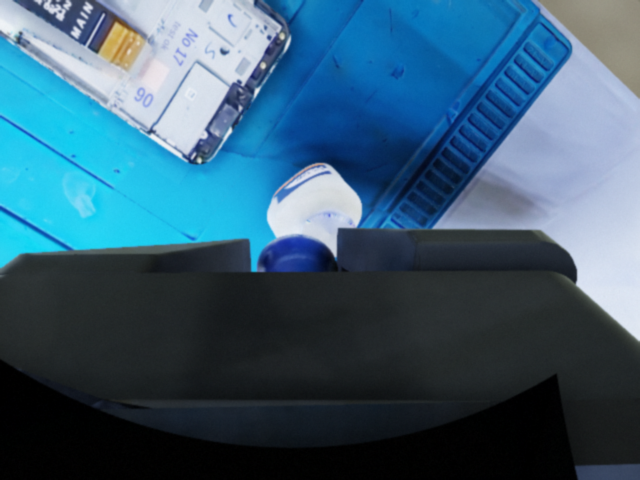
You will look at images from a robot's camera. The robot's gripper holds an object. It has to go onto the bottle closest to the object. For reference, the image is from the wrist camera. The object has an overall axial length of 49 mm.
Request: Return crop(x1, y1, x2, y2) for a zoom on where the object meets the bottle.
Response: crop(210, 140, 390, 320)
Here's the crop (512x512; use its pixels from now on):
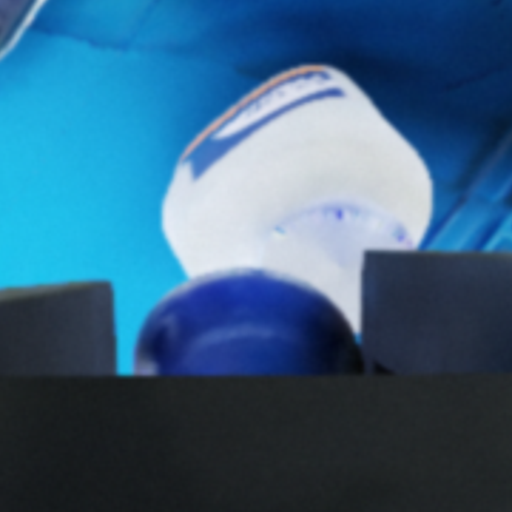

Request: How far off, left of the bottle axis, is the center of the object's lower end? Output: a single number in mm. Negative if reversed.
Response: 12.0

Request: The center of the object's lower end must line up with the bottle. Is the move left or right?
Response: Right
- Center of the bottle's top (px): (339, 267)
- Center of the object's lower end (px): (246, 364)
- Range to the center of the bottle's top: 15.4 cm
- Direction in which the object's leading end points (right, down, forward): [-0.10, -0.28, 0.95]
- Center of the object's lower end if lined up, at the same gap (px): (359, 322)
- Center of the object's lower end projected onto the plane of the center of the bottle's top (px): (240, 305)
